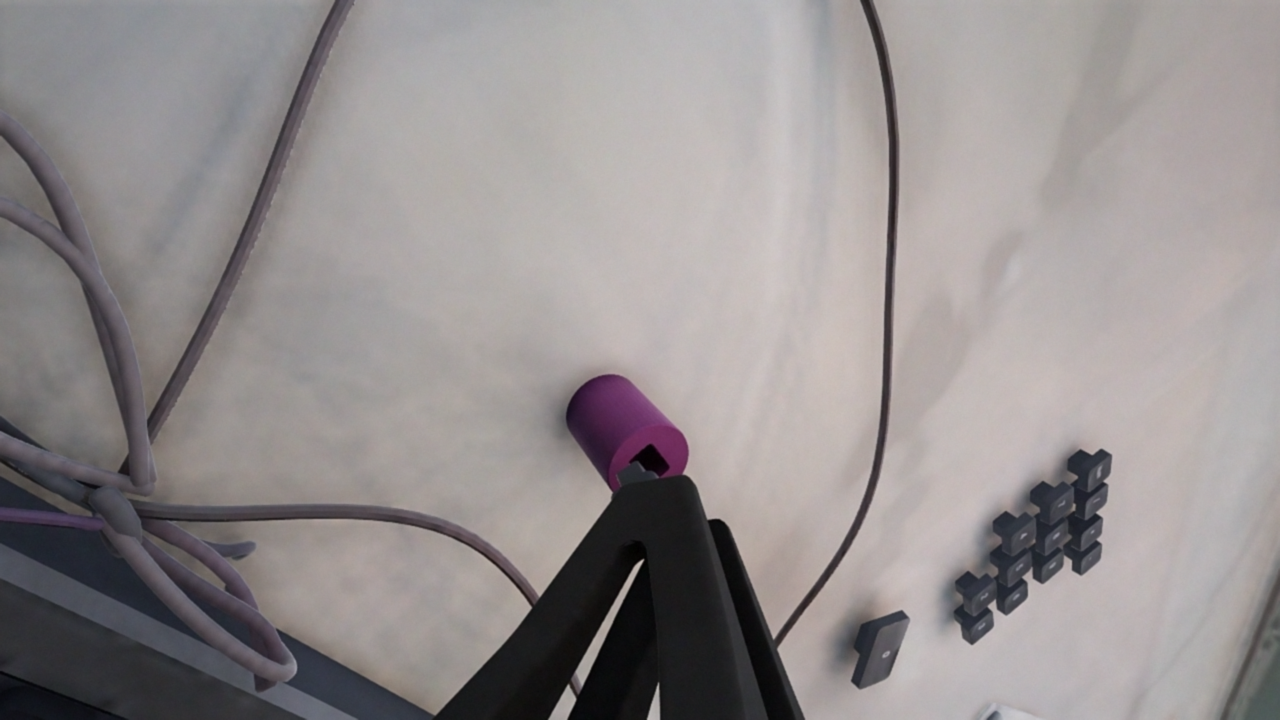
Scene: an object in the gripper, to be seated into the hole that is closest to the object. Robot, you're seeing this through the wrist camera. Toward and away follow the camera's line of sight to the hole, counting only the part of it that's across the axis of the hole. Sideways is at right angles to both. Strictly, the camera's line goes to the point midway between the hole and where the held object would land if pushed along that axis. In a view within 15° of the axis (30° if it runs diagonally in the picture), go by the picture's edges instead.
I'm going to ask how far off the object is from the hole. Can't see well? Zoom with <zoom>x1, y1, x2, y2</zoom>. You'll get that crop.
<zoom>540, 390, 690, 540</zoom>
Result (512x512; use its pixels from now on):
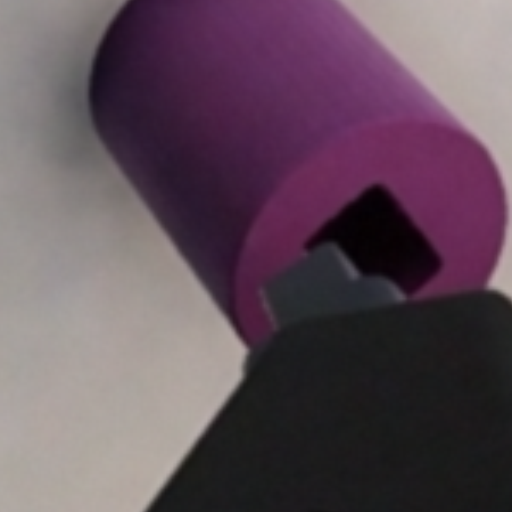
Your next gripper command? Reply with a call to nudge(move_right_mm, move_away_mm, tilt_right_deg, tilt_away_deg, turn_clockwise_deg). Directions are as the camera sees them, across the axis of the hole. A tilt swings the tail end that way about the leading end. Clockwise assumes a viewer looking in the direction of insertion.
nudge(4.2, 4.3, 9, 0, 1)
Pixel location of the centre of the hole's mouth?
(374, 255)
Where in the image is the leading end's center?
(326, 302)
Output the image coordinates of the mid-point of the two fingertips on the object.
(468, 390)
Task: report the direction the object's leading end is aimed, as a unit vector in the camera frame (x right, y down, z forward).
[-0.31, -0.49, 0.81]
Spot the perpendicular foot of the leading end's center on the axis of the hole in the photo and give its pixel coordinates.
(409, 297)
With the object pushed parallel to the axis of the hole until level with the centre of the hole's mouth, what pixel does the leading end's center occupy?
(293, 260)
